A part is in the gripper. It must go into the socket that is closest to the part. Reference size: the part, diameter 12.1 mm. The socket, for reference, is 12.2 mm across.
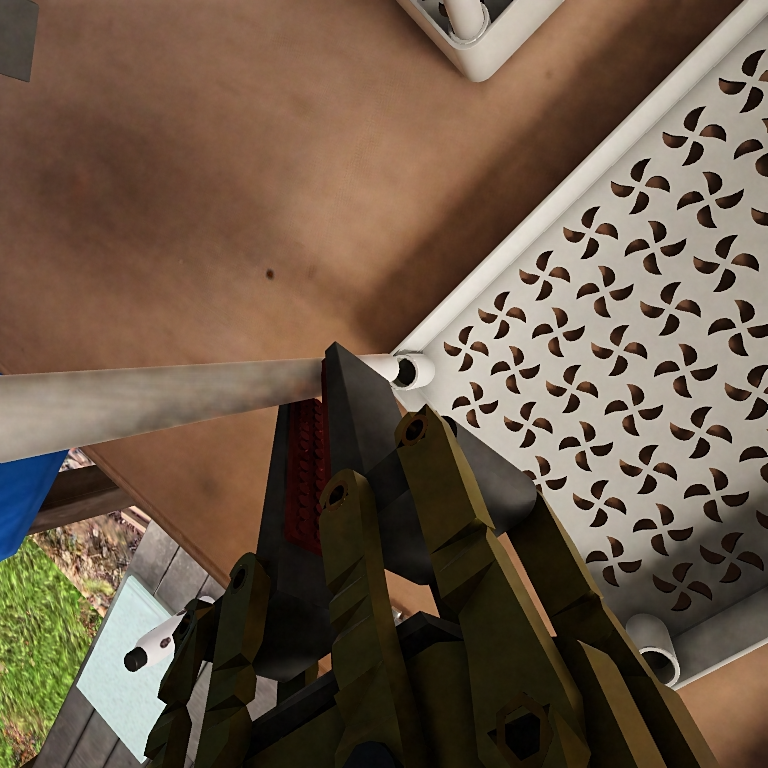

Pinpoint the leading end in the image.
(385, 368)

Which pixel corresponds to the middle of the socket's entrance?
(401, 372)

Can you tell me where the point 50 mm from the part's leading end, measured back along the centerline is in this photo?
(328, 375)

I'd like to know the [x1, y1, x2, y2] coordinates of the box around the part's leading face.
[372, 353, 399, 382]

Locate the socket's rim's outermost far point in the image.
(388, 373)

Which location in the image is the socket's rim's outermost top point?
(400, 358)

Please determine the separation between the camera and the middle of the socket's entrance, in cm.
21.0 cm

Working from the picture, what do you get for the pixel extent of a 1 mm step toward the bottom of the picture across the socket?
2.3

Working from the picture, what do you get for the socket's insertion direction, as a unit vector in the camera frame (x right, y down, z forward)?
[0.38, -0.07, 0.92]

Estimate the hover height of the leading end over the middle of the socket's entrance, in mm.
10.1 mm

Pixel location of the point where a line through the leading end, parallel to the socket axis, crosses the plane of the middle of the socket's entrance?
(394, 367)

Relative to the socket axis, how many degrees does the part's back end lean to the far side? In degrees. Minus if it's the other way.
0

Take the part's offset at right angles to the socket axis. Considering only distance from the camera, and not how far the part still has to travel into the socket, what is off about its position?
It is too far from the camera

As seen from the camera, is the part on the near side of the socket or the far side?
far

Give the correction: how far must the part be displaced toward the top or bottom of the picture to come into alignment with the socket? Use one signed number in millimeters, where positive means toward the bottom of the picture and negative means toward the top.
+2.6 mm

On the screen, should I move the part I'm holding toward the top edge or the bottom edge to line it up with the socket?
bottom
